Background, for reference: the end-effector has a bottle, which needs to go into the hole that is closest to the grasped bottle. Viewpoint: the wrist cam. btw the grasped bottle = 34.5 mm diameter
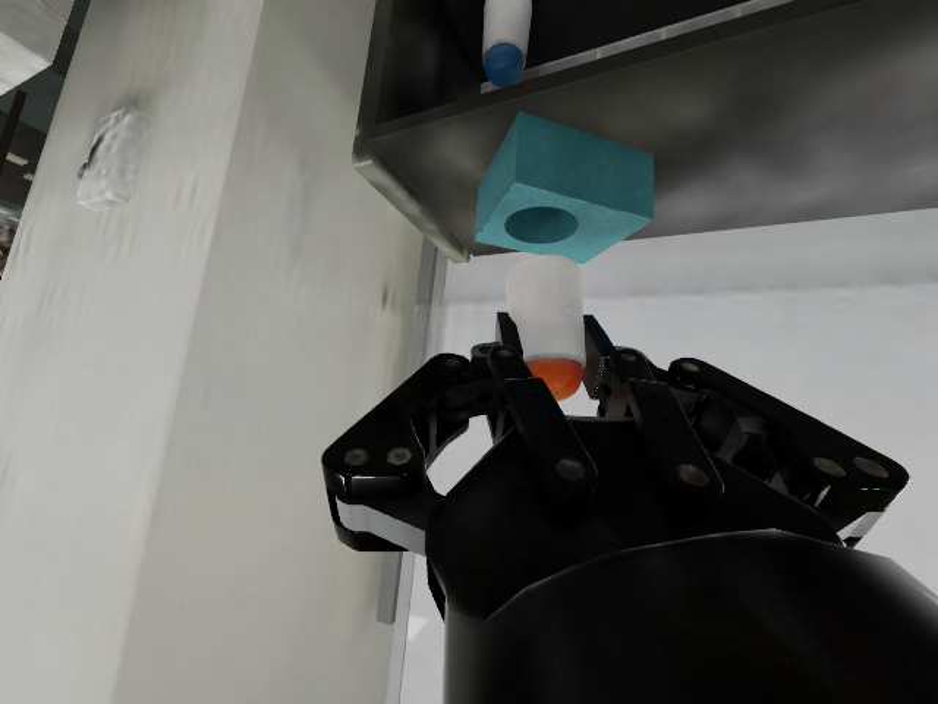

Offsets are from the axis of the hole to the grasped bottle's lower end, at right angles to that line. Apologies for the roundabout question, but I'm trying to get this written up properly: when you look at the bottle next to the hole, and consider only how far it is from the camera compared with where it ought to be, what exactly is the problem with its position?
It's too close to the camera

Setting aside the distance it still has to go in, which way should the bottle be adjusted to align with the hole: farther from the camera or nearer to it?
Farther

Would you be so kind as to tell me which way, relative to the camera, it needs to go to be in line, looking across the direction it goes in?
Away from the camera

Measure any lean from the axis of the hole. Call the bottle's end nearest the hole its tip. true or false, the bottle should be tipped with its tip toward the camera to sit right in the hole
true

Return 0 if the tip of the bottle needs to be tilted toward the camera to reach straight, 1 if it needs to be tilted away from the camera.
0

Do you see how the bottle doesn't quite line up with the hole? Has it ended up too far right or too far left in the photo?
It's ended up too far right.

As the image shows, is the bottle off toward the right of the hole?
Yes

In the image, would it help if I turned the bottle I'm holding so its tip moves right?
Yes
